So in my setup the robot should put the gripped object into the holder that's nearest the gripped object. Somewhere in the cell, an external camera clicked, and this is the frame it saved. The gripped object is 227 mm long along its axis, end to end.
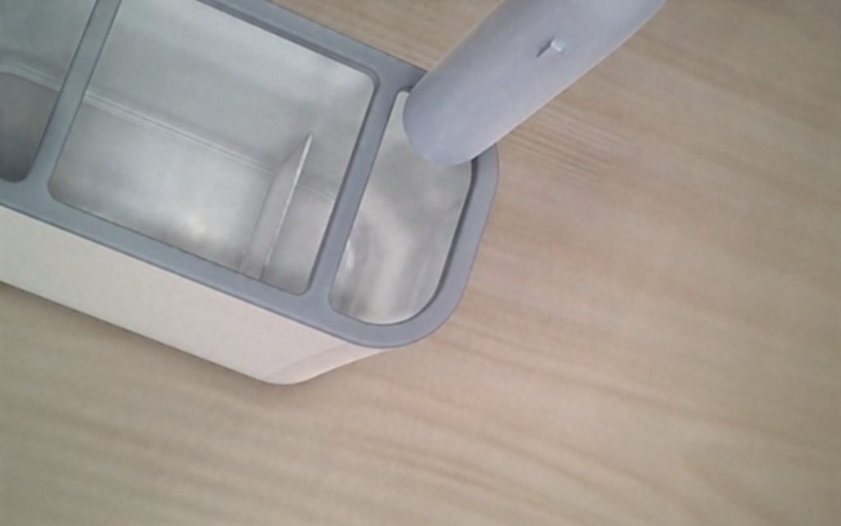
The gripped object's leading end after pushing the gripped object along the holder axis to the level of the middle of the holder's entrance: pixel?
(438, 126)
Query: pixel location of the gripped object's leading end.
(445, 121)
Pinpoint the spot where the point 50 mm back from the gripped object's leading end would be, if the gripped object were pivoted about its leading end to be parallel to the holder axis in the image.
(516, 67)
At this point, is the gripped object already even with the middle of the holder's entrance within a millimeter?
no
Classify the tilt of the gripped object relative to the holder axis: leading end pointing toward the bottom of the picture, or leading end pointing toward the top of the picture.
up
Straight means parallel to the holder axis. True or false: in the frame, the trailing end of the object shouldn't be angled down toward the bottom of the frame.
True
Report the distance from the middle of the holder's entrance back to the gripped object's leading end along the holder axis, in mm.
5.4 mm
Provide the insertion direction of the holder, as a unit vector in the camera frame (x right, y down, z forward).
[-0.33, 0.18, 0.93]
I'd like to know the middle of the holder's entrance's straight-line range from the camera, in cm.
46.3 cm
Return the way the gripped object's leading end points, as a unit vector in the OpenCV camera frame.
[-0.25, 0.15, 0.96]
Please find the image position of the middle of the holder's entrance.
(413, 211)
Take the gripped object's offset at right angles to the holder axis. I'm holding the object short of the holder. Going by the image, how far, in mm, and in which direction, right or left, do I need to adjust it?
7.2 mm, left
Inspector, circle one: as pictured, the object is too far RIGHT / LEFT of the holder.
Right
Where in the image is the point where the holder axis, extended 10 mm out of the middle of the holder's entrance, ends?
(425, 203)
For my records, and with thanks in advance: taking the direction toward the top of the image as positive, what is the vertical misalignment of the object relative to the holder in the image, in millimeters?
+24.1 mm
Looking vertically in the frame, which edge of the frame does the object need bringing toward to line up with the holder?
The bottom edge
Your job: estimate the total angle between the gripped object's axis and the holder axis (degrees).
4.9°
